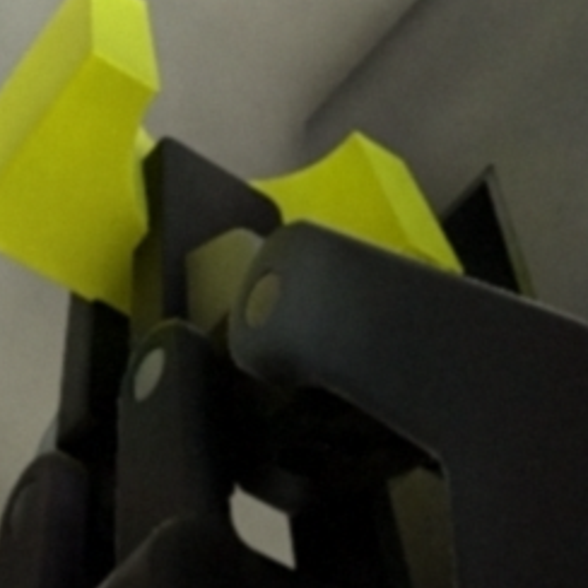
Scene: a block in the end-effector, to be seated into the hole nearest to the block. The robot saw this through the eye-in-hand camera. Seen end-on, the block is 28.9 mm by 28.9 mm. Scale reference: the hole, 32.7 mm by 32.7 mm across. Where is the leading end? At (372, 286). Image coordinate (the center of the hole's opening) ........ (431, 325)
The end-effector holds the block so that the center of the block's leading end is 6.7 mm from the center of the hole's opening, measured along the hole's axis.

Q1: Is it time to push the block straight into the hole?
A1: Not yet. Swing the block's rear end 4 deg up in the image and 5 deg away from the camera, pivoting on its leading end. Roll it 9 deg clockwise, as seen from its rear end. Shift the block 0.80 cm towards the camera. Then push it straight in.
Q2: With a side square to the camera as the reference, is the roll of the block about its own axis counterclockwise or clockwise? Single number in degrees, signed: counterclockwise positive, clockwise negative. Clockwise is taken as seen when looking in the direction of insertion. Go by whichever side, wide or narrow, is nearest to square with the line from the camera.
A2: -24
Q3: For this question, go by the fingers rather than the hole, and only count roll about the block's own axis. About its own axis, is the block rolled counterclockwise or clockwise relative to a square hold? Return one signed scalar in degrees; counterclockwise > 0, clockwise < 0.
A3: 8
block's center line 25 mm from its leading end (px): (238, 208)
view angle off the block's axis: 58 deg
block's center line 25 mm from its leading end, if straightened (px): (239, 194)
